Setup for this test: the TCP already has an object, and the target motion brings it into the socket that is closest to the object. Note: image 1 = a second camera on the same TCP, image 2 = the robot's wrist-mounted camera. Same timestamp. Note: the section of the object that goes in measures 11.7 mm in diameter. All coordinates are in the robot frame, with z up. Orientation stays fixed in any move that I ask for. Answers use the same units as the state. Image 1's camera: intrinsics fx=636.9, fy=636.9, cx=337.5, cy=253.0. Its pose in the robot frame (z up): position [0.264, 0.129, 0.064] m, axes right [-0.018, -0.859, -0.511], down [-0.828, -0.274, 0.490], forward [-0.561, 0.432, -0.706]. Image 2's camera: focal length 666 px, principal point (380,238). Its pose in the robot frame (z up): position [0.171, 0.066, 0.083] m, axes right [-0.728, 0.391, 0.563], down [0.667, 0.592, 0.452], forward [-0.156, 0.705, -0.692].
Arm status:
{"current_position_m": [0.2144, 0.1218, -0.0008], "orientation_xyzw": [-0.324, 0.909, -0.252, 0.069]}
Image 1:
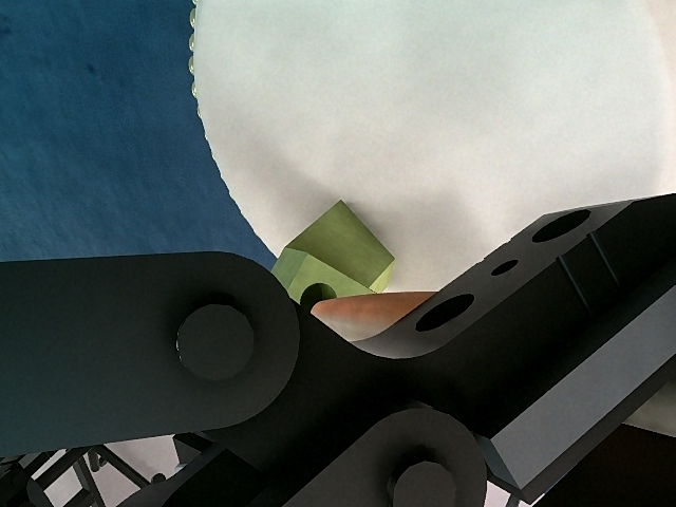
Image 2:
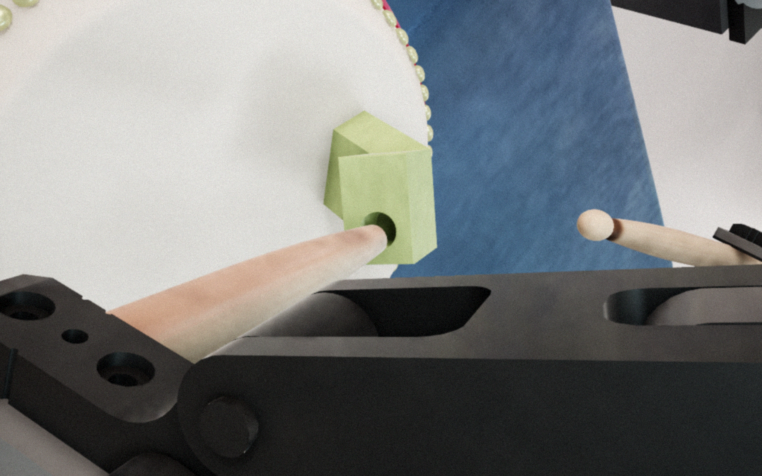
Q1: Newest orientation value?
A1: [-0.324, 0.909, -0.252, 0.069]
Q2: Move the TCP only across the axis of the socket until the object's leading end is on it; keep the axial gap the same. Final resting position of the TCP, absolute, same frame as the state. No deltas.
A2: [0.2161, 0.1209, -0.0034]
